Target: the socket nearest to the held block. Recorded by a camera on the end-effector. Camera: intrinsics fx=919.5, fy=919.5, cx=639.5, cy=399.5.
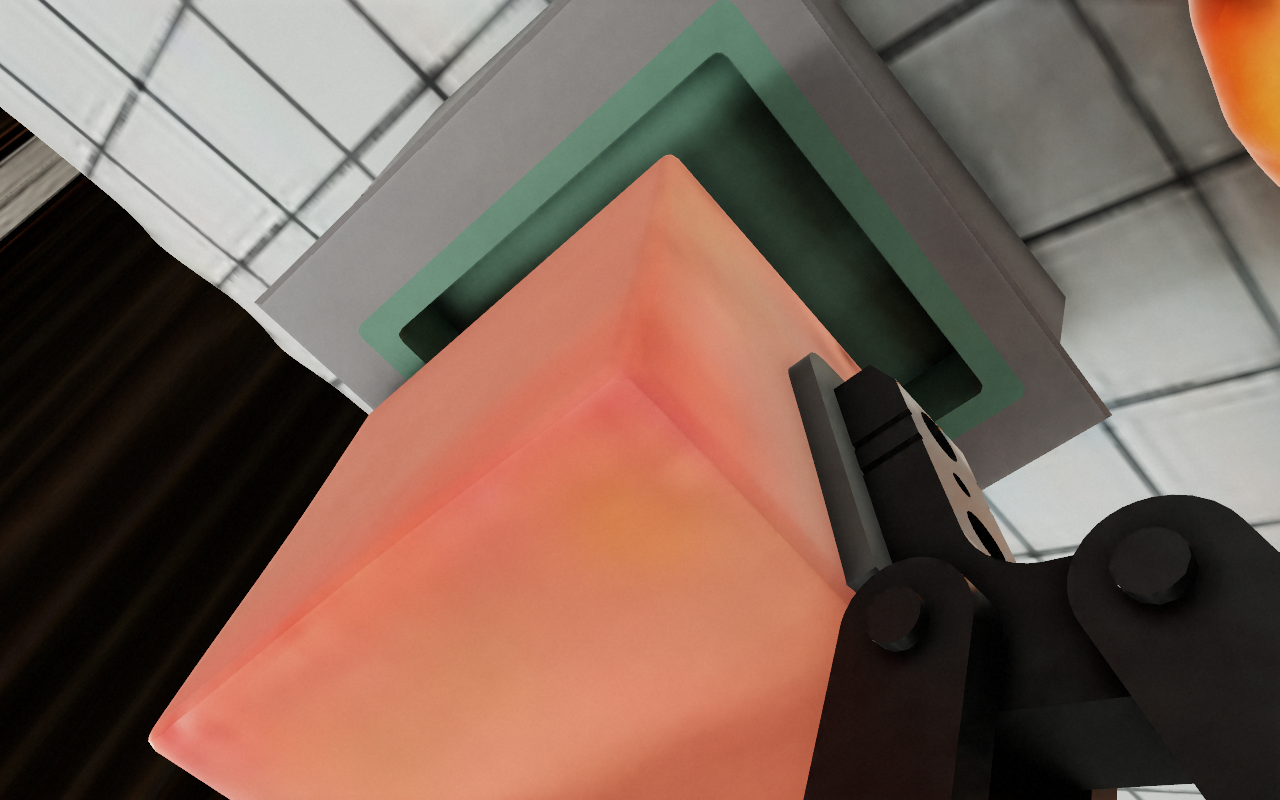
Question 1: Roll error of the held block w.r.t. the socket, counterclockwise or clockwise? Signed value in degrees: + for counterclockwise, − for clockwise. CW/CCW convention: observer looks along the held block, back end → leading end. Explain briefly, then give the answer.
Across its leading end, its midline runs from (504, 293) to (779, 566)
Matched to the socket, that would run from (506, 291) to (777, 567)
So it's rolled about 1° counterclockwise
=> 1

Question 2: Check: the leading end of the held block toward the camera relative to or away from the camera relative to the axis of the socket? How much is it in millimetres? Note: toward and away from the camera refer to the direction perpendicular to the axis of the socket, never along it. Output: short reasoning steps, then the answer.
Leading end at (651, 439), socket at (688, 362)
Gap along the axis ≈ 5.4 mm
Pushed straight in, it lands at (653, 423)
Its miss has a component of 63.8 px away from the camera
Scale that way ≈ 5.17 px/mm
Offset = 63.8 / 5.17 = 12.3 mm
=> Away, 12.3 mm
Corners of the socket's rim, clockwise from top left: (394, 334), (720, 47), (988, 390), (664, 590)
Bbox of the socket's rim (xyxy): [394, 47, 988, 590]
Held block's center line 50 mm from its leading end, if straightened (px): (625, 657)
